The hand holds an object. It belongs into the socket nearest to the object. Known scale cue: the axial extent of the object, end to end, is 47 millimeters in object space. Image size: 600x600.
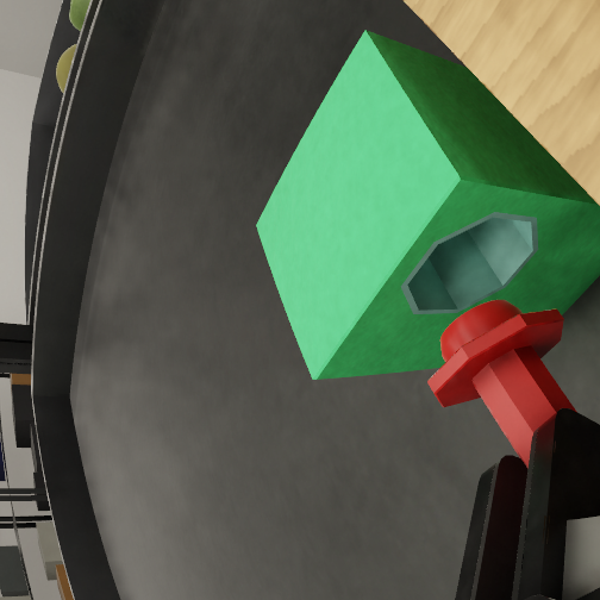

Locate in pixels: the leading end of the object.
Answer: [474, 322]

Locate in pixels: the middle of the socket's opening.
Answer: [473, 267]

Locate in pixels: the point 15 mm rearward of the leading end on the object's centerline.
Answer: [514, 384]

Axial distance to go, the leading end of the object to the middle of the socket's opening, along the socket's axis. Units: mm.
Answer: 14.2 mm

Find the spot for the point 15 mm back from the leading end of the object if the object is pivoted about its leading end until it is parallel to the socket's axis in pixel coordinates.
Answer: [512, 384]

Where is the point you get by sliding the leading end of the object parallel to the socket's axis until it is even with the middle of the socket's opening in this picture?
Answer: [442, 269]

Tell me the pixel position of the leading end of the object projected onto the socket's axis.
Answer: [506, 318]

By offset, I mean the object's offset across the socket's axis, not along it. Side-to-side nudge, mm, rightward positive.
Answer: 5.9 mm

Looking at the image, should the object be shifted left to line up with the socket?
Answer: No

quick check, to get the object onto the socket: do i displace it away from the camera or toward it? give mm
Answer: away from the camera, 6.3 mm

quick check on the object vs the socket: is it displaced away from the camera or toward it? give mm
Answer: toward the camera, 6.3 mm

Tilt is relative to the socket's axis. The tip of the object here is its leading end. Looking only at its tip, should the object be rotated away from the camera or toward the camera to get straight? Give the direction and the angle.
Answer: Away from the camera, 4°
